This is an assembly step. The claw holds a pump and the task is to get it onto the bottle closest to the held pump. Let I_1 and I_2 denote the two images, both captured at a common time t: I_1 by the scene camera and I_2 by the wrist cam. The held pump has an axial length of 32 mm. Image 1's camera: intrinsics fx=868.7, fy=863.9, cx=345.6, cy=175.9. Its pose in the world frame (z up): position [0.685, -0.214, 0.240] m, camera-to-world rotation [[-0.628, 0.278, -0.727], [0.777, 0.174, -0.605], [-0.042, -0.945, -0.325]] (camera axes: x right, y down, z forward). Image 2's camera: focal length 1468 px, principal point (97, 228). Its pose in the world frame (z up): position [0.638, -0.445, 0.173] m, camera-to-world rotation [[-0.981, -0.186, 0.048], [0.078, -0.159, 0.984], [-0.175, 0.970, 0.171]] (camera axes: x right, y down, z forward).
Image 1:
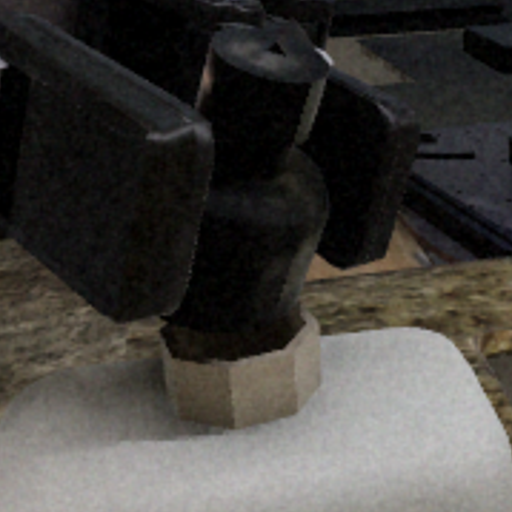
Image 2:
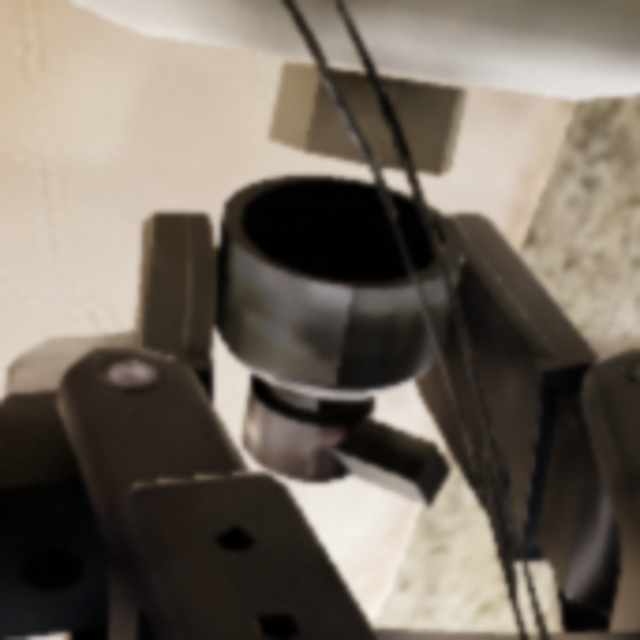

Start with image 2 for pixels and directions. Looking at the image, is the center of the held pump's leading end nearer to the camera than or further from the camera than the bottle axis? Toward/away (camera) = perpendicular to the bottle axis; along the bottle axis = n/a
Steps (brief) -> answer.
Image 2: leading end at (342, 223), bottle at (359, 155)
Image 1: leading end at (210, 270), bottle at (238, 326)
Let g be the gap along the axis, d the offset away from image 2's camera, and s the offset to the right in image 2
s ≈ -0.2 mm
In image 2 it looks 7.3 mm out along the axis: 1.0 g - 0.09 d = 7.3
In image 1 it looks -2.9 mm across the axis (right is positive): 0.75 d + 0.66 s = -2.9
Solving: g = 7.0 mm, d = -3.7 mm
Final answer: Nearer

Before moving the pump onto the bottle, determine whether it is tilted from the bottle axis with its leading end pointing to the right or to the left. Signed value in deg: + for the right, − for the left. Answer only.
-1

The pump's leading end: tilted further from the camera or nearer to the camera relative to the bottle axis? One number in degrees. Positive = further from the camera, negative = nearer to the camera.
-23
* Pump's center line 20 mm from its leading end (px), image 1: (249, 134)
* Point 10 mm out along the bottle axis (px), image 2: (340, 246)
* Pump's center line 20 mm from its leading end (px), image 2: (315, 374)
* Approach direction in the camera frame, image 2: [0.18, -0.97, -0.17]
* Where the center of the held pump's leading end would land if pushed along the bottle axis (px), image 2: (356, 158)
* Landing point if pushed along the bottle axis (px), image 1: (215, 320)

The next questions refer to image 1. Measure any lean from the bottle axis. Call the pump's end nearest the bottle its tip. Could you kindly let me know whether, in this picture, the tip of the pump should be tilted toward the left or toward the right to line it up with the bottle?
The tip should be tilted toward the right.

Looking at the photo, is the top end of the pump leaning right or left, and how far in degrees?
Right, 17°
